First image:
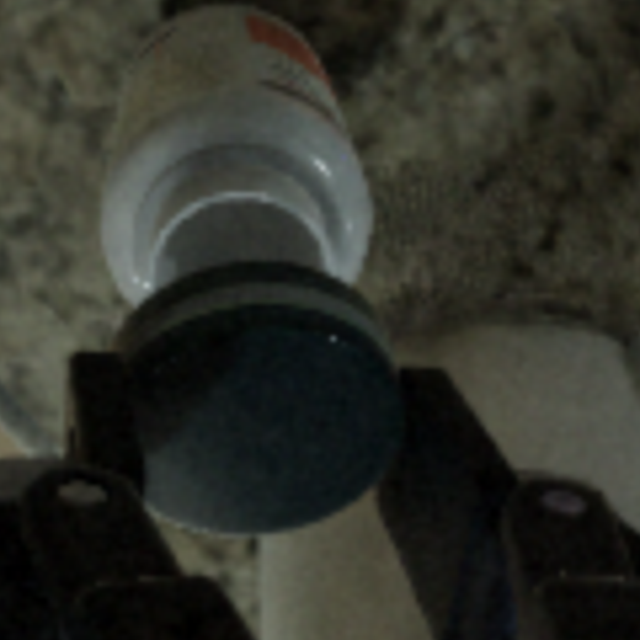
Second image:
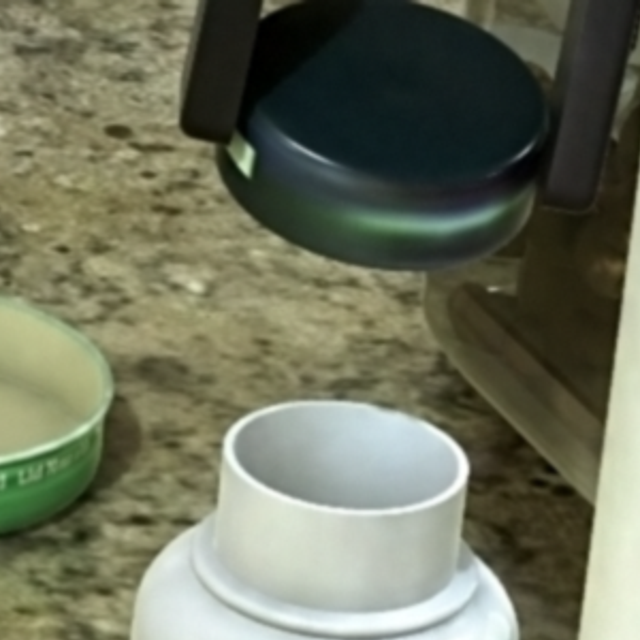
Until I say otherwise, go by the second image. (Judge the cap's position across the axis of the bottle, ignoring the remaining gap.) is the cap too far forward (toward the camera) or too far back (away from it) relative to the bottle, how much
too far back, 3.2 mm
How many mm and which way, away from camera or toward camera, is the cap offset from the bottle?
3.2 mm away from the camera.
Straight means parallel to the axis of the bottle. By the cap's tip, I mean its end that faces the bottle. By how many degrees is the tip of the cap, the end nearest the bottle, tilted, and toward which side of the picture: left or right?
4° to the left
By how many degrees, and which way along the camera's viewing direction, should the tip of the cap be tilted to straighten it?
13° toward the camera
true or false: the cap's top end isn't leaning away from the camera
true
